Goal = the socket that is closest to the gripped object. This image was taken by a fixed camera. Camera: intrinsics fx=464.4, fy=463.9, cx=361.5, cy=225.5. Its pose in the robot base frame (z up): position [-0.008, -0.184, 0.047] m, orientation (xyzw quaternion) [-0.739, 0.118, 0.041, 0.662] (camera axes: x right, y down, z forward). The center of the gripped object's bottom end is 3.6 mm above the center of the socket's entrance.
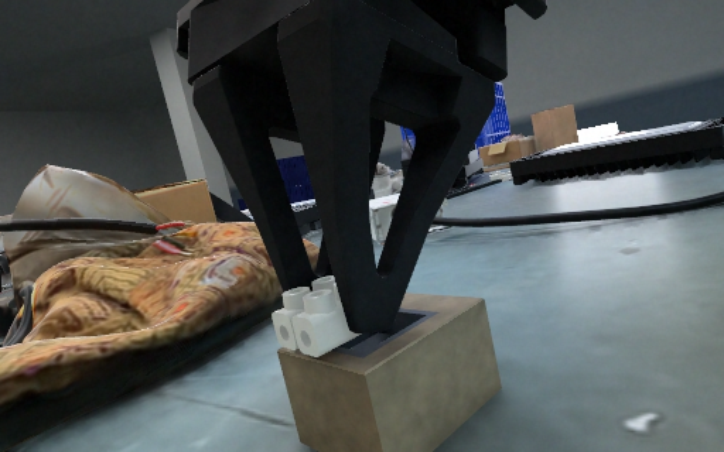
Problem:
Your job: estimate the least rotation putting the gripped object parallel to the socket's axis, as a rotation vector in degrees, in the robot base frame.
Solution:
[0, 0, 0]
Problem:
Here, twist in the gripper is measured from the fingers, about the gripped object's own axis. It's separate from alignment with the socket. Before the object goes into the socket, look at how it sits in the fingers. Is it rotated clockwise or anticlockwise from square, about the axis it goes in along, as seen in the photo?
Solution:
It's rotated clockwise from square.
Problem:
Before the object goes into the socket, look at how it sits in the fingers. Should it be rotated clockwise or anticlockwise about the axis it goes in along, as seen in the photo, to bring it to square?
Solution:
It should be rotated anticlockwise.
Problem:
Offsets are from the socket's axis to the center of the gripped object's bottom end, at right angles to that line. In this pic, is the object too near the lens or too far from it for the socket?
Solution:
Too near
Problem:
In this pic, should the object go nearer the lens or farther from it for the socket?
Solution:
Farther
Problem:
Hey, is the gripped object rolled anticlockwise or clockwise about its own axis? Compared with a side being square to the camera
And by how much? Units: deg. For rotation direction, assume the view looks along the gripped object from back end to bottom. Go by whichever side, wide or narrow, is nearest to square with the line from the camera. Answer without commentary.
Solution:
Anticlockwise, 33°
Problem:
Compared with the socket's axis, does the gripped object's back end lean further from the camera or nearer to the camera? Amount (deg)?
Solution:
0°
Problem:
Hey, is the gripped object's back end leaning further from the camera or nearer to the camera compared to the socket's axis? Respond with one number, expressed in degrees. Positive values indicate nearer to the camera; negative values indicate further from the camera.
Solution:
0
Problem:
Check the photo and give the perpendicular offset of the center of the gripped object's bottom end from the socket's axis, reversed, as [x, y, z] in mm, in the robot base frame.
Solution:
[11.2, 8.2, 0.0]
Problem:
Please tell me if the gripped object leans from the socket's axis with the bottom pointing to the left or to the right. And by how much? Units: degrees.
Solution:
0°
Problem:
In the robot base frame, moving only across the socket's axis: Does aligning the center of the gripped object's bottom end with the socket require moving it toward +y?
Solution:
Yes
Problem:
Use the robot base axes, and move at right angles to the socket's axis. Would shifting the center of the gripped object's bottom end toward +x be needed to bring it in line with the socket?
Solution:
Yes
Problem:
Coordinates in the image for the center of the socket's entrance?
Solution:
(369,327)
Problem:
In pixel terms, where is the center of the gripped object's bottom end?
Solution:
(332,334)
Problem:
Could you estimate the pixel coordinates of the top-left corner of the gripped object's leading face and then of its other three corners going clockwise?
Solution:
(279,345), (342,315), (386,323), (320,358)
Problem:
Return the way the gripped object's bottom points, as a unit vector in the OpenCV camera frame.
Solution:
[0.21, 0.97, 0.13]
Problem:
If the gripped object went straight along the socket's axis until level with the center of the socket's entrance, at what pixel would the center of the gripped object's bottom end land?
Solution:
(335,346)
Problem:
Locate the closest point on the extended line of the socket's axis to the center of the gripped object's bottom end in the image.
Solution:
(366,316)
